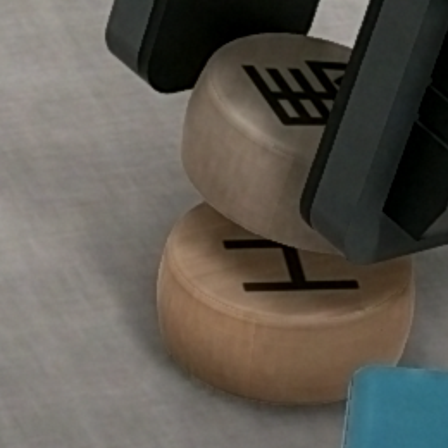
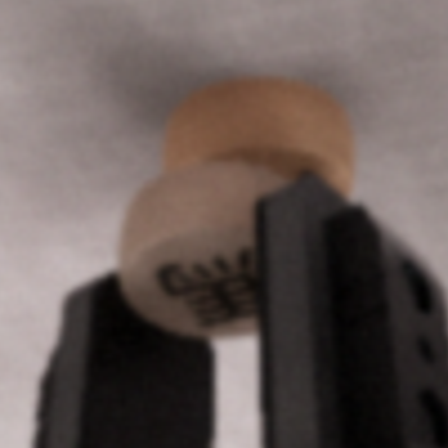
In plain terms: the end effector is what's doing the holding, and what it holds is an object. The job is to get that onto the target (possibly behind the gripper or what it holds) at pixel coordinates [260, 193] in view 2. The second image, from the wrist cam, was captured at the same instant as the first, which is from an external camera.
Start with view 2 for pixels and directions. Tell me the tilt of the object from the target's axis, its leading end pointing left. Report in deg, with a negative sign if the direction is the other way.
0
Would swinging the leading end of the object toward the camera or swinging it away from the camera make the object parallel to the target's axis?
Toward
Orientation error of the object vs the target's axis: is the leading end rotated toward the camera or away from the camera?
Away
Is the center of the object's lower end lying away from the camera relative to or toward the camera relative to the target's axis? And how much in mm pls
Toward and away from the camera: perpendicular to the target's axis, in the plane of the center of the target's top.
Toward, 0.6 mm
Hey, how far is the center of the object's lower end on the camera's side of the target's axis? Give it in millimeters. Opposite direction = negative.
0.6
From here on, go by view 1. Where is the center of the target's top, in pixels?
(289, 250)
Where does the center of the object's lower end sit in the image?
(296, 186)
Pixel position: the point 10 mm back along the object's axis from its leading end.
(325, 102)
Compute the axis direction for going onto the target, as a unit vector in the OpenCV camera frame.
[-0.07, 0.85, 0.53]
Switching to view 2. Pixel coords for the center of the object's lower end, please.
(221, 220)
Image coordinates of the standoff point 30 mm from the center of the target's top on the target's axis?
(266, 418)
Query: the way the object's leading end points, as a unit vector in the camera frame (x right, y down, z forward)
[-0.05, -0.79, 0.61]
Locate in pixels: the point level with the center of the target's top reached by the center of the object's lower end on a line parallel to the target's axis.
(220, 191)
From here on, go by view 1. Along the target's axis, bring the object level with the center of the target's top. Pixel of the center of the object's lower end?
(292, 221)
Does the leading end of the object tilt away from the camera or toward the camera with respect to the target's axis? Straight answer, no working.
Toward
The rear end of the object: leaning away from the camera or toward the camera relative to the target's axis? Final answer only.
Away
